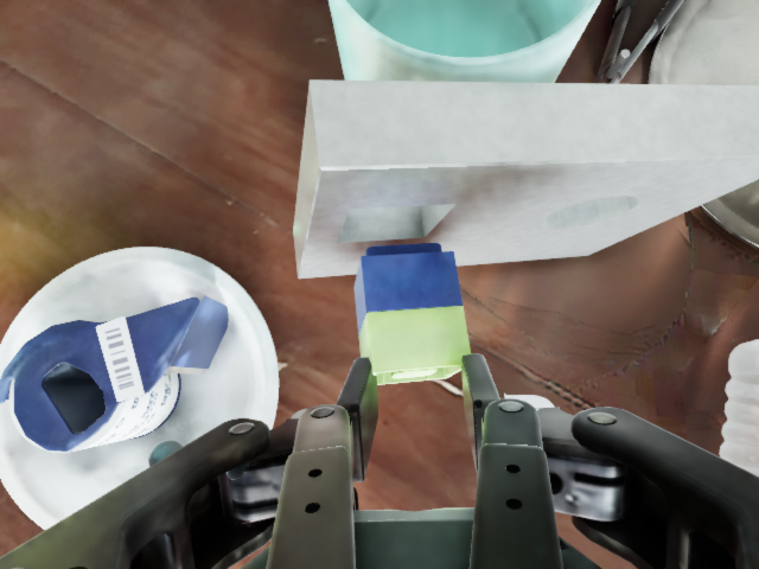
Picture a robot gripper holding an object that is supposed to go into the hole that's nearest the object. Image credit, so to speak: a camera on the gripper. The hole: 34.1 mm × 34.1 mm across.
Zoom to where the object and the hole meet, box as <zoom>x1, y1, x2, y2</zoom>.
<zoom>250, 130, 550, 430</zoom>
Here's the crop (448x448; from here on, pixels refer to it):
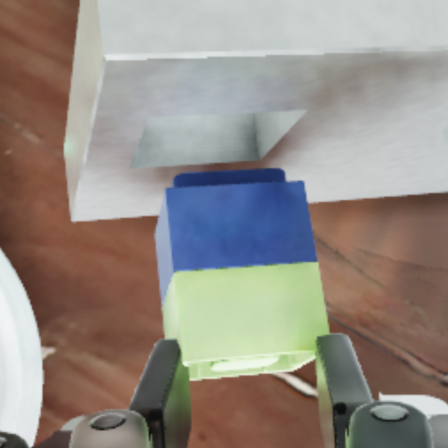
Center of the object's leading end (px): (222, 191)
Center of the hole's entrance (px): (211, 141)
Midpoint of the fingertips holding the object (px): (254, 380)
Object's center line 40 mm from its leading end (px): (243, 354)
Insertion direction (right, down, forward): [-0.13, -0.97, 0.19]
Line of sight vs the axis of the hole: 72.0°
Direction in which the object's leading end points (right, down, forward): [-0.11, -0.94, 0.31]
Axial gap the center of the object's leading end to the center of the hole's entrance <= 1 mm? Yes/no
No
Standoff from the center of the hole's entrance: 8.5 mm
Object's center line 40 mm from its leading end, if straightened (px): (245, 355)
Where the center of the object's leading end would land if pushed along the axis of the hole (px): (217, 158)
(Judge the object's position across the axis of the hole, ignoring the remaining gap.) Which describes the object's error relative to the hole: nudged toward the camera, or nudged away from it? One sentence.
It's nudged away from the camera.
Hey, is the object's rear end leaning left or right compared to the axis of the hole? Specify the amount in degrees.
Left, 0.7°
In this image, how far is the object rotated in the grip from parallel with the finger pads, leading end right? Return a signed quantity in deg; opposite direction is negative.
-4.7
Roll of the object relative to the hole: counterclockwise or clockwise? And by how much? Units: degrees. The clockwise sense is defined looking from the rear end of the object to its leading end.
Counterclockwise, 4.1°
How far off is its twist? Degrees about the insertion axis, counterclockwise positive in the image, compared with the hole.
+4.1
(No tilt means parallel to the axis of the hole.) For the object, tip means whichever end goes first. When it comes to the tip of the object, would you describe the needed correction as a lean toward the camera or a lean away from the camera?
Toward
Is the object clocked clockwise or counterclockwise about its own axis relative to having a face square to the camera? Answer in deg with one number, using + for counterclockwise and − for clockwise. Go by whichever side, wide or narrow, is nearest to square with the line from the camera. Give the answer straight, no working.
-12.0
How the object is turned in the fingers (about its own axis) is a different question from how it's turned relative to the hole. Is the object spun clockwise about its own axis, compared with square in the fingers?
Yes
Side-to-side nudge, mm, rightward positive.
-0.8 mm
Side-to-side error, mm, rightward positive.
0.8 mm
